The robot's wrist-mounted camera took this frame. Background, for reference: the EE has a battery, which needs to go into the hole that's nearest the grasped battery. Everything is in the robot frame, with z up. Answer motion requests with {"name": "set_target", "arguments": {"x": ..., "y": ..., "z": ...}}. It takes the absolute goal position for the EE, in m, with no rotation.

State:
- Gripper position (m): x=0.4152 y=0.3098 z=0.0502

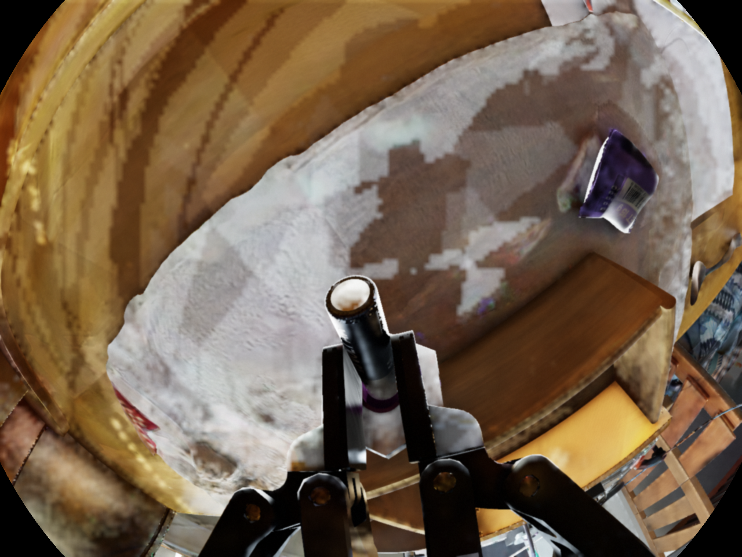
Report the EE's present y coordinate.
0.3098
